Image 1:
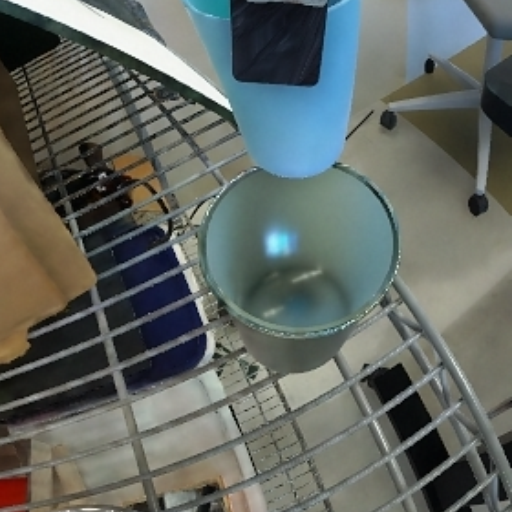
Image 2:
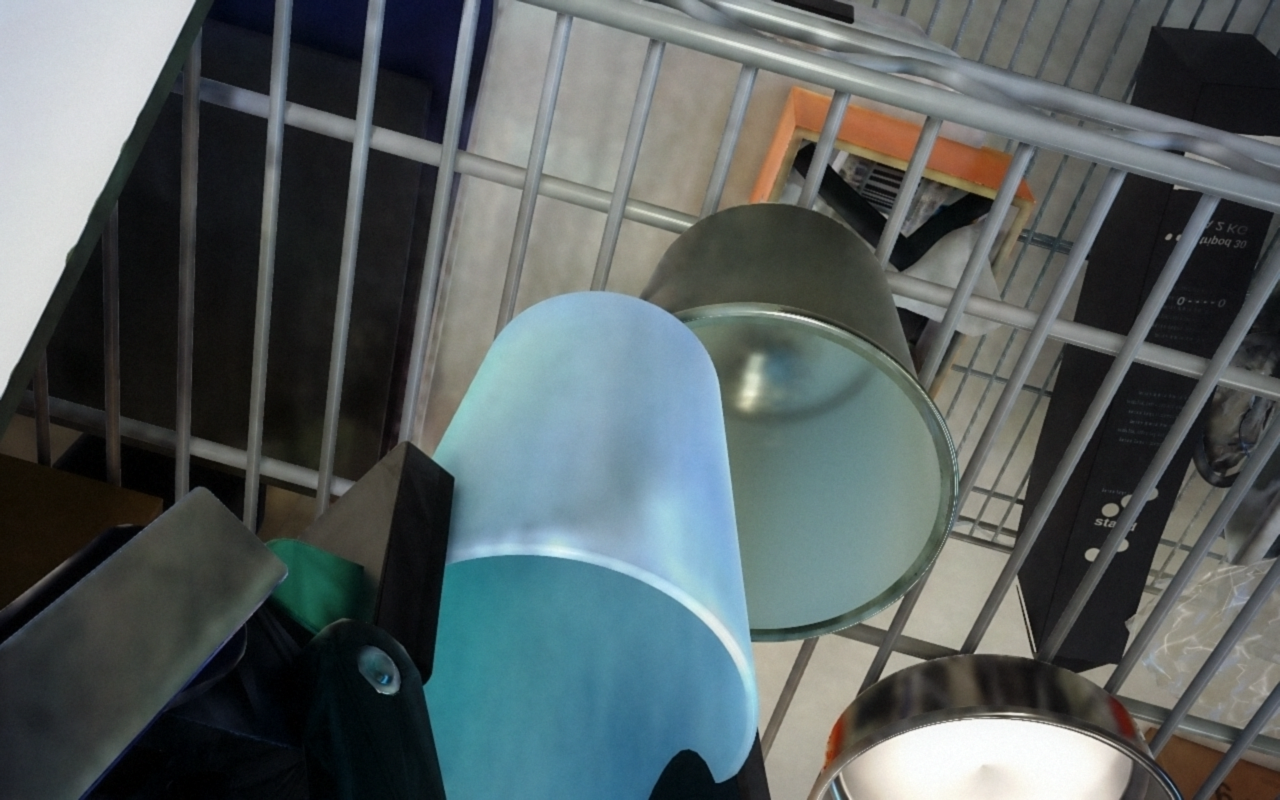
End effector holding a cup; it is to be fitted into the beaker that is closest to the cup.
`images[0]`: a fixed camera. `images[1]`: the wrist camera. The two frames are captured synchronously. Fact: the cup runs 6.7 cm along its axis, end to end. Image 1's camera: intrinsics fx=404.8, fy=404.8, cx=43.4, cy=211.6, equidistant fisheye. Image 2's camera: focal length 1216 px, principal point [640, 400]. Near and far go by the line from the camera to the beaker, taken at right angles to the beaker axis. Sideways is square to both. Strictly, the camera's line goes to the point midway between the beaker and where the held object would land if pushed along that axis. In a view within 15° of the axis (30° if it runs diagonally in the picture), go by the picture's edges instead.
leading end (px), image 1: [294, 138]
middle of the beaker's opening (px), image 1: [299, 232]
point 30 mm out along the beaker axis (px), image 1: [299, 170]
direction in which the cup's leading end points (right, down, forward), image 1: [0.48, 0.55, 0.68]
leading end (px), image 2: [601, 391]
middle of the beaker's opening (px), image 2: [748, 490]
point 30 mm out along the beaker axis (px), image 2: [735, 600]
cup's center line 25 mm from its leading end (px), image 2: [585, 486]
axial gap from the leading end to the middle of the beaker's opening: 11 mm
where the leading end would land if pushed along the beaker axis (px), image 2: [611, 359]
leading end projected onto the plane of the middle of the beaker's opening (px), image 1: [296, 158]
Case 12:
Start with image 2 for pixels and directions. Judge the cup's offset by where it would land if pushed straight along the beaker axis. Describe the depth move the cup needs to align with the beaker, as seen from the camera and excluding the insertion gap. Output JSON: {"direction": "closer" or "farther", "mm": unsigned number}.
{"direction": "farther", "mm": 22}
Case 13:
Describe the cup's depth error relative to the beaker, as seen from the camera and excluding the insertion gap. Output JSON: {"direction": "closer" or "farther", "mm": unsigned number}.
{"direction": "closer", "mm": 22}
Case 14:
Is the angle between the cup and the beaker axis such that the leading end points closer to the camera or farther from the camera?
closer
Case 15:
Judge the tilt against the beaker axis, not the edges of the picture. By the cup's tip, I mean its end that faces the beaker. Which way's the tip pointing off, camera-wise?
Toward the camera.
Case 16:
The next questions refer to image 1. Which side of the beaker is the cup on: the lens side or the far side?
the far side
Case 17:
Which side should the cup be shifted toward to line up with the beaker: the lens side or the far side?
the lens side
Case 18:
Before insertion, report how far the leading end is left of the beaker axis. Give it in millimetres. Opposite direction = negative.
1
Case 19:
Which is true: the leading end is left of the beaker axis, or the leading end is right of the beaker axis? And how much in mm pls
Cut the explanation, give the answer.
1 mm left
